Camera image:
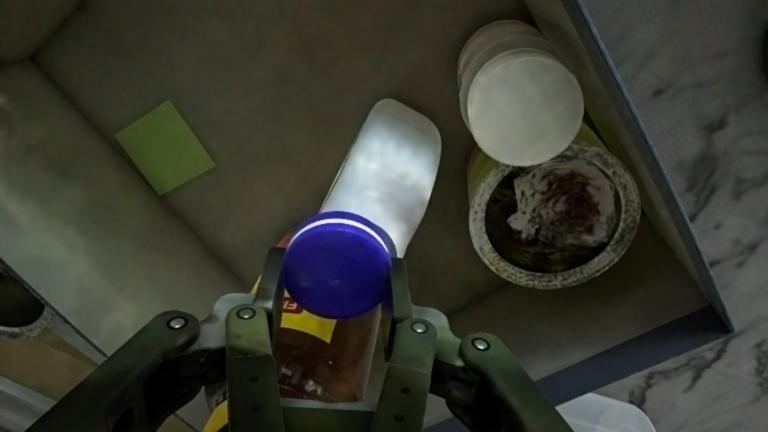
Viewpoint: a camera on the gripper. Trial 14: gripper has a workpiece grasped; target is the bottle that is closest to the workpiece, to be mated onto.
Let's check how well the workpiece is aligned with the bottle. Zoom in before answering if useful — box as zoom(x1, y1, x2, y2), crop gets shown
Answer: zoom(250, 140, 440, 330)
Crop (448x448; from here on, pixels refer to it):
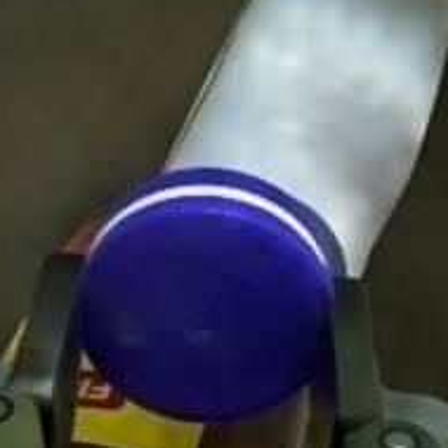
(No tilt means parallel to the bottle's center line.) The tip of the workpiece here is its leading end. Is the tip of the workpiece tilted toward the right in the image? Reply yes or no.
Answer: no
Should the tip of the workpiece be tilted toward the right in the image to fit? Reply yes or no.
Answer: yes
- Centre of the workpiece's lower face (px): (210,274)
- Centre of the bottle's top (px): (251,271)
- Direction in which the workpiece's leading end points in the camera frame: [-0.01, -0.46, 0.89]
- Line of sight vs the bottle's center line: 32 deg
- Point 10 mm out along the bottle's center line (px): (241,303)
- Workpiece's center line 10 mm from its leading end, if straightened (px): (199,306)
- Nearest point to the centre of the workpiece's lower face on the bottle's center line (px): (246,285)
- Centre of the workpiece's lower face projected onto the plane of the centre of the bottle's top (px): (215,260)
